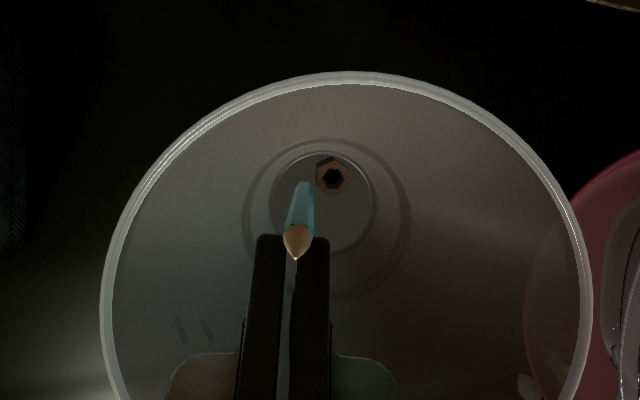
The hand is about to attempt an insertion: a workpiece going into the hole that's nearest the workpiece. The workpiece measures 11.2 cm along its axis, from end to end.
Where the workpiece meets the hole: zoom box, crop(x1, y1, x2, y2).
crop(240, 130, 360, 250)
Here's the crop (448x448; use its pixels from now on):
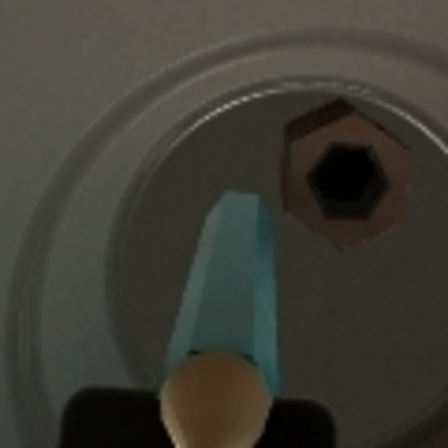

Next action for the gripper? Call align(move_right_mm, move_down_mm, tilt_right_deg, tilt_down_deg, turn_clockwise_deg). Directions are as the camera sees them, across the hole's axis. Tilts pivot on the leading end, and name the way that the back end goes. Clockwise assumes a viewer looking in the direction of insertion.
align(13.6, -1.2, 0, -1, 0)

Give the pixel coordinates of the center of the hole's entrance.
(348, 181)

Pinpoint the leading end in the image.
(239, 221)

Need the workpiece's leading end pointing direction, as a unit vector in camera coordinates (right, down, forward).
[-0.03, -0.16, 0.99]

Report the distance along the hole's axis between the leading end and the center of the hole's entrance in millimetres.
Unclear from nearly end-on: roughly 26 to 50 mm. A look from the side would help.

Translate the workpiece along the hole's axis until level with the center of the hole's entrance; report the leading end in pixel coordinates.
(240, 191)

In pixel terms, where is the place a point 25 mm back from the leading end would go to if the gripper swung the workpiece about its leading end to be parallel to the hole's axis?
(238, 251)

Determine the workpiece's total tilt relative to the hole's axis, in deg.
1
